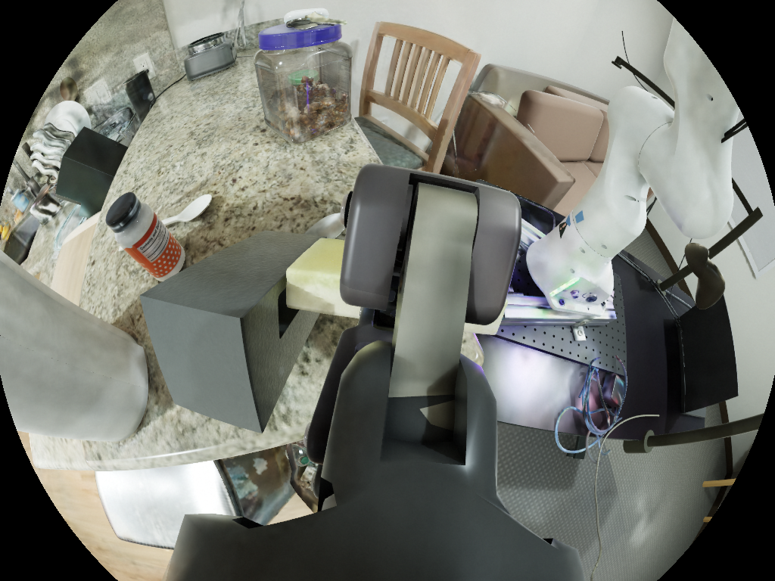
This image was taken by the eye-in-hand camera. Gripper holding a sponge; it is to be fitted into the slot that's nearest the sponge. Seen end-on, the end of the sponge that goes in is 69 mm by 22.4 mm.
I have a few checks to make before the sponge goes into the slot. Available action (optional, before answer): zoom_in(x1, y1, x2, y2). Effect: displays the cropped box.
zoom_in(210, 160, 450, 400)
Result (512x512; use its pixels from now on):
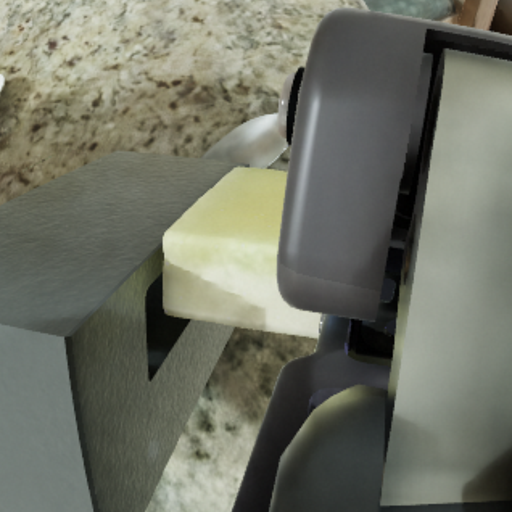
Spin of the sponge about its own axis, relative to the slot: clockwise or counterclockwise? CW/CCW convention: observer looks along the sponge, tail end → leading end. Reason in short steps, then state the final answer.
Across its leading end, its midline runs from x=199, y=262 to x=201, y=192
Matched to the slot, that would run from x=199, y=263 to x=201, y=191
So it's rolled about 2° counterclockwise
Answer: counterclockwise
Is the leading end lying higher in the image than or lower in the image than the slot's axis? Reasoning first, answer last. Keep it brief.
Leading end at x=200, y=228, slot at x=191, y=281
Gap along the axis ≈ 1.1 mm
Pushed straight in, it lands at x=196, y=227
Its miss has a component of 53.5 px up in the image
Scale that way ≈ 3.44 px/mm
Offset = 53.5 / 3.44 = 15.6 mm
Answer: higher
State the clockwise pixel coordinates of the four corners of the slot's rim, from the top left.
x=224, y=205, x=221, y=275, x=149, y=384, x=144, y=290
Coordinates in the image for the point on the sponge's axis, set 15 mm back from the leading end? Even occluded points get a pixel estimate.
x=249, y=234
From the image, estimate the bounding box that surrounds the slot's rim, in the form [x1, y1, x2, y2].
[144, 205, 224, 384]
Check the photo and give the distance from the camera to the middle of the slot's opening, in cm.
17.3 cm
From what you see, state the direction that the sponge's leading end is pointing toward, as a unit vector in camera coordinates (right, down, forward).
[-0.99, -0.14, -0.04]
